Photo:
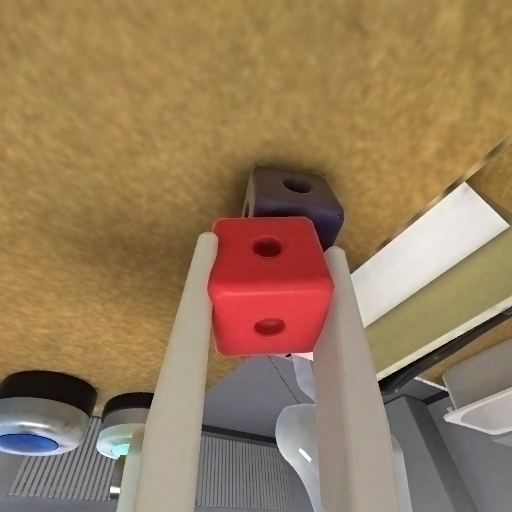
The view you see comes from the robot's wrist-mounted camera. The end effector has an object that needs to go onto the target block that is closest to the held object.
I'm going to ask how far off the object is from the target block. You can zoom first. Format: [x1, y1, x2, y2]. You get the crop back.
[120, 100, 410, 390]
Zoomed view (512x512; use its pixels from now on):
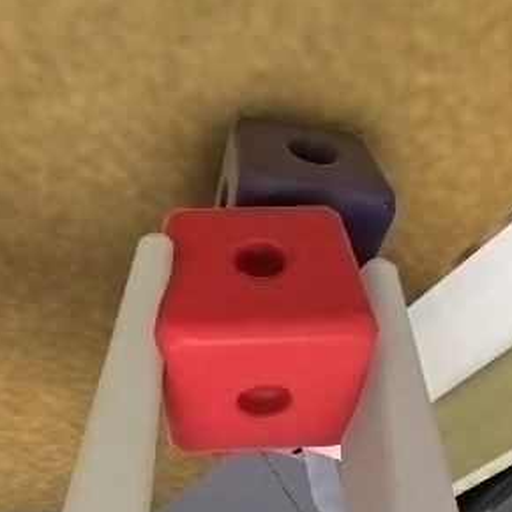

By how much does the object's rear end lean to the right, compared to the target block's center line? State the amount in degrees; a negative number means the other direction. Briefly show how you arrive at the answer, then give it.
Leading end at (249, 268)
30 mm back along its center line: (262, 386)
If it were straight, that would be at (263, 383)
The difference has a component of 1.1 px to the left
At about 6.02 px/mm, that's 1.1 / 6.02 = 0.2 mm
Its rear end leans asin(0.2 / 30) = 0° that way
Answer: 0

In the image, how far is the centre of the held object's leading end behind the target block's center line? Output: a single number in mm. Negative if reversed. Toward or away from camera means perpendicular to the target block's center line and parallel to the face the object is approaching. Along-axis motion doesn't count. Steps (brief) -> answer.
Leading end at (249, 268), target block at (303, 258)
Gap along the axis ≈ 3.6 mm
Pushed straight on, it lands at (248, 257)
Its miss has a component of 10.6 px toward the viewer
Scale that way ≈ 3.58 px/mm
Offset = 10.6 / 3.58 = 3.0 mm
Answer: -3.0

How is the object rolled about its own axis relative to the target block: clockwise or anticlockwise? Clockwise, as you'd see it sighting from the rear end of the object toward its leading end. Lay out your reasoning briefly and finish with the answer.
Across its leading end, its midline runs from (171, 270) to (326, 266)
Matched to the target block, that would run from (172, 259) to (323, 276)
So it's rolled about 11° anticlockwise
Answer: anticlockwise

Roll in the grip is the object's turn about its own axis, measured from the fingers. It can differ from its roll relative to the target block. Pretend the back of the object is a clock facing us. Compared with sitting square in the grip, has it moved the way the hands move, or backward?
It has moved backward, 9°.
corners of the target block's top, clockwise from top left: (244, 181), (403, 204), (349, 318), (216, 304)
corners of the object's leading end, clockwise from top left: (165, 204), (337, 201), (317, 319), (177, 323)
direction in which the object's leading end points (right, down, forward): [-0.06, -0.66, 0.75]
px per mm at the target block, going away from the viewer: 3.5
